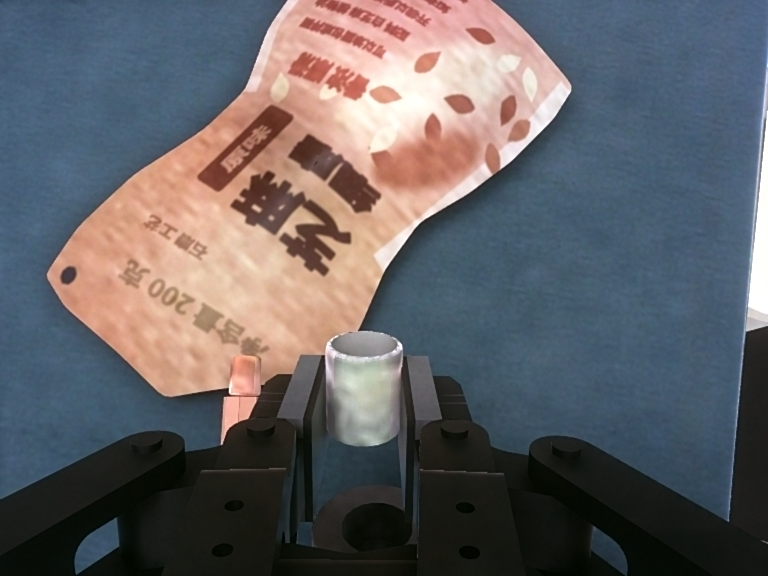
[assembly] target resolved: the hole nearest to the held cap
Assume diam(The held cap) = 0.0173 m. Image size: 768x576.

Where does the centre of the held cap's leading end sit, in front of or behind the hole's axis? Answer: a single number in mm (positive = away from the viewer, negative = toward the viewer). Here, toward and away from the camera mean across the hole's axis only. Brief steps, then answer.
Leading end at (363,428), hole at (376,527)
Gap along the axis ≈ 31.8 mm
Pushed straight in, it lands at (363,533)
Its miss has a component of 6.4 px toward the viewer
Scale that way ≈ 2.85 px/mm
Offset = 6.4 / 2.85 = 2.2 mm
Answer: -2.2
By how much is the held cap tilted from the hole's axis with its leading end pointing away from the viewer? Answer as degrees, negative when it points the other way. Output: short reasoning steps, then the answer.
If it were straight, the held cap would be seen about 55° from end-on
It's seen about 61° from end-on
Its back end leans 61 - 55 = 6° away from the viewer, so its leading end points toward the viewer
Answer: -6
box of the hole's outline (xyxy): [341, 502, 412, 554]
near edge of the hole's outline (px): (377,554)
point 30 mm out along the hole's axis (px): (378,429)
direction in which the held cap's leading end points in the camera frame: [-0.02, 0.95, 0.30]
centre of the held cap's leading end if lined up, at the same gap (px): (378,423)
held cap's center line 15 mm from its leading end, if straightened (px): (363,373)
